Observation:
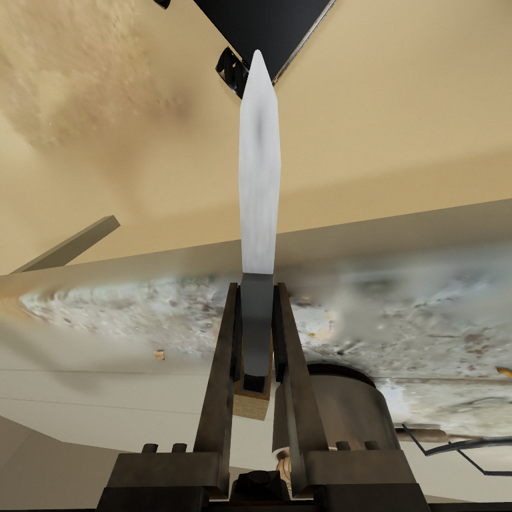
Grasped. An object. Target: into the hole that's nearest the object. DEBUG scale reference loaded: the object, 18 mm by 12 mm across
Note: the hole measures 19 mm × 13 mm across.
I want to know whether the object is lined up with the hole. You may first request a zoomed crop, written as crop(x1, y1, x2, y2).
crop(200, 300, 330, 430)
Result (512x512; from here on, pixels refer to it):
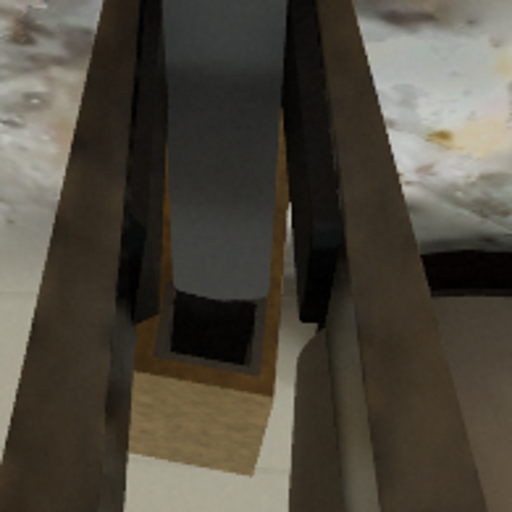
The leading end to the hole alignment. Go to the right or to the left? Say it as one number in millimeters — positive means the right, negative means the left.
-0.7
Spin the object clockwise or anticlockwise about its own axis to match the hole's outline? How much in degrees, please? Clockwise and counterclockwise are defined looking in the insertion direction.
clockwise, 3.3 degrees
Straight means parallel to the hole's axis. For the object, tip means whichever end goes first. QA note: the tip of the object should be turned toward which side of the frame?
Left
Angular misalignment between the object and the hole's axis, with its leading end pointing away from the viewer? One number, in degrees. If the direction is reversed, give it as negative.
0.6
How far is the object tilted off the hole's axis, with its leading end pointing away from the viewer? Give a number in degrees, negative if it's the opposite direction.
0.6
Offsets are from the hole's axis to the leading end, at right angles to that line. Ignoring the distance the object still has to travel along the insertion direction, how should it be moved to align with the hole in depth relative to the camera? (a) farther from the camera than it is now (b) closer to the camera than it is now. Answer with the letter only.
a
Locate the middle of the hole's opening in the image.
(211,326)
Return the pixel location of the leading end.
(223,268)
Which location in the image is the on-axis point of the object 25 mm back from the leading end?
(224,201)
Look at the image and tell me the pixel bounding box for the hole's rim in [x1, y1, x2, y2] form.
[164, 289, 256, 366]
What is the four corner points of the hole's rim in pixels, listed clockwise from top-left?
(175,289), (256,303), (250,366), (164,350)
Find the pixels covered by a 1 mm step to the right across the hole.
4.5
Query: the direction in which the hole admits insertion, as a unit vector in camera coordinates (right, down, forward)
[-0.07, 0.80, 0.60]
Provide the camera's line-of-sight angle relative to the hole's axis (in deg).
22.1 degrees
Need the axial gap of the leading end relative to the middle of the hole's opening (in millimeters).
33.8 mm
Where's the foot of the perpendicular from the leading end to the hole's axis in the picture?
(221,252)
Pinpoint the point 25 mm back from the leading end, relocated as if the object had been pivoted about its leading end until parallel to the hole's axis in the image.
(232,201)
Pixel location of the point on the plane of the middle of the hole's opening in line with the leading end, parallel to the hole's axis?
(212,341)
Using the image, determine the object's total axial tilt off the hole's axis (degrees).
3.6 degrees
